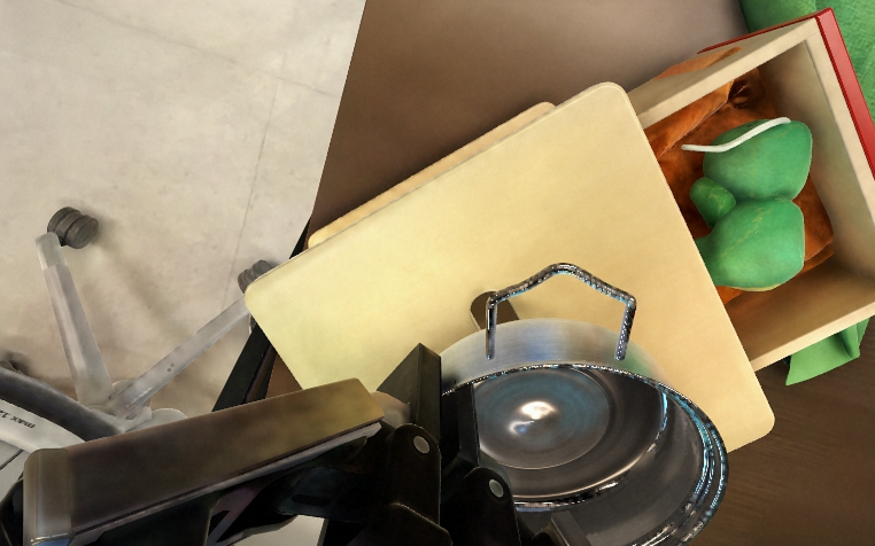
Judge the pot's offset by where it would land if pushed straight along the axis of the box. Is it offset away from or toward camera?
Away
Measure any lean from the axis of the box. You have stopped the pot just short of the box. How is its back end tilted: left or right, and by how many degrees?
Left, 6°
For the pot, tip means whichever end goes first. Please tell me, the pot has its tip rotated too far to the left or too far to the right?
Too far to the right.
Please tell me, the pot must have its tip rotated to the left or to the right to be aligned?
To the left.
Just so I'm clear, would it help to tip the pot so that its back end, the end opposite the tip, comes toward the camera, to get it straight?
Yes
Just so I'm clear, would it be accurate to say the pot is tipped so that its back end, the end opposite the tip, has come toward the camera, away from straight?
No
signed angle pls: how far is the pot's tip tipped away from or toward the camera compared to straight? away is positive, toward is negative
-15°
